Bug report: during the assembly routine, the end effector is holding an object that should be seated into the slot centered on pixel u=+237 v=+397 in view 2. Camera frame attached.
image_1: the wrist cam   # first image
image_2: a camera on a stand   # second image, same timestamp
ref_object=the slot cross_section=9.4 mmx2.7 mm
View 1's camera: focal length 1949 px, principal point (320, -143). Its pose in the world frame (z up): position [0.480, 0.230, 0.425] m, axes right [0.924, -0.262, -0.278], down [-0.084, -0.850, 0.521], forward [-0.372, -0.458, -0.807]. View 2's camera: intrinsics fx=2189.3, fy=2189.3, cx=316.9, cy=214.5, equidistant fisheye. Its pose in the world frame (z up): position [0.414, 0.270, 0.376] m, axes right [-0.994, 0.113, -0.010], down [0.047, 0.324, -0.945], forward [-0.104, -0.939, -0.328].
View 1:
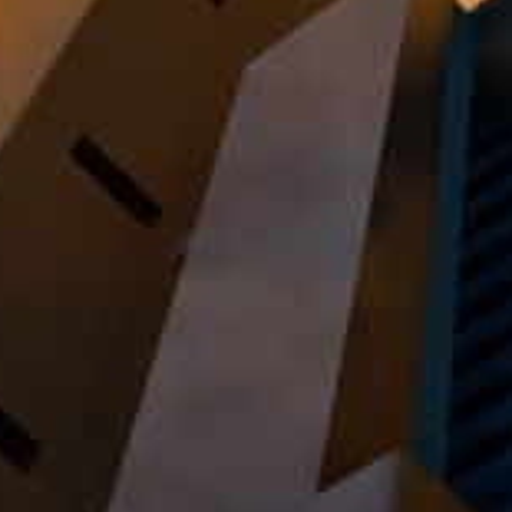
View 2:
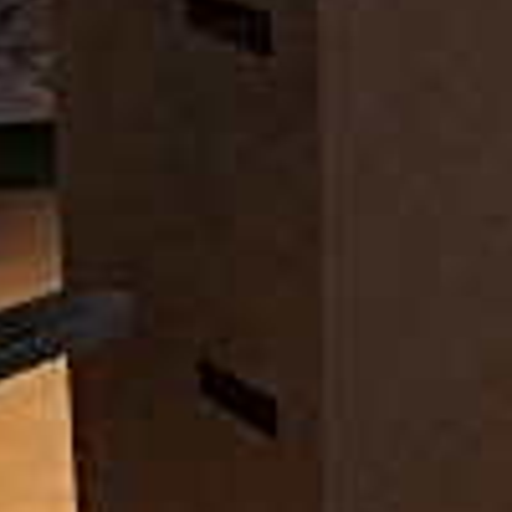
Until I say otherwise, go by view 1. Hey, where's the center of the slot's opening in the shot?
(117, 183)
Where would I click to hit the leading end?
(195, 274)
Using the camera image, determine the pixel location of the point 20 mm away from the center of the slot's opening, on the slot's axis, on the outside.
(288, 76)
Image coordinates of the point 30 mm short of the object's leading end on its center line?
(482, 81)
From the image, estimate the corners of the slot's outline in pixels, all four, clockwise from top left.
(82, 132), (164, 211), (152, 234), (68, 154)
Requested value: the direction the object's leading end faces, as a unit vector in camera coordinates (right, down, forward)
[-0.69, 0.55, 0.47]
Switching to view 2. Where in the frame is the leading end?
(119, 300)
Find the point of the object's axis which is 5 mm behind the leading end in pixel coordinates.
(53, 324)
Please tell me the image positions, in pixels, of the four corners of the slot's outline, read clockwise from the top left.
(197, 355), (278, 402), (279, 442), (198, 393)
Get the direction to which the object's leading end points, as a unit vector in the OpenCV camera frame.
[0.80, -0.29, 0.53]
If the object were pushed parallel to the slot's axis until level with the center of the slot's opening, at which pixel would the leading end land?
(171, 287)
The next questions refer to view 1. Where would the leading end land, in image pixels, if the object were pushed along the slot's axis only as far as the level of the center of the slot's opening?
(162, 293)
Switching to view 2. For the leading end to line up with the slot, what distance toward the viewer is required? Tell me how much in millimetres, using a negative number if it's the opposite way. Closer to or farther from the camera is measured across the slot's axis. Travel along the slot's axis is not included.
5
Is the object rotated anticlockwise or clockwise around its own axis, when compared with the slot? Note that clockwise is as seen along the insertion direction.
Anticlockwise
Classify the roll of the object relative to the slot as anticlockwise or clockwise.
Anticlockwise
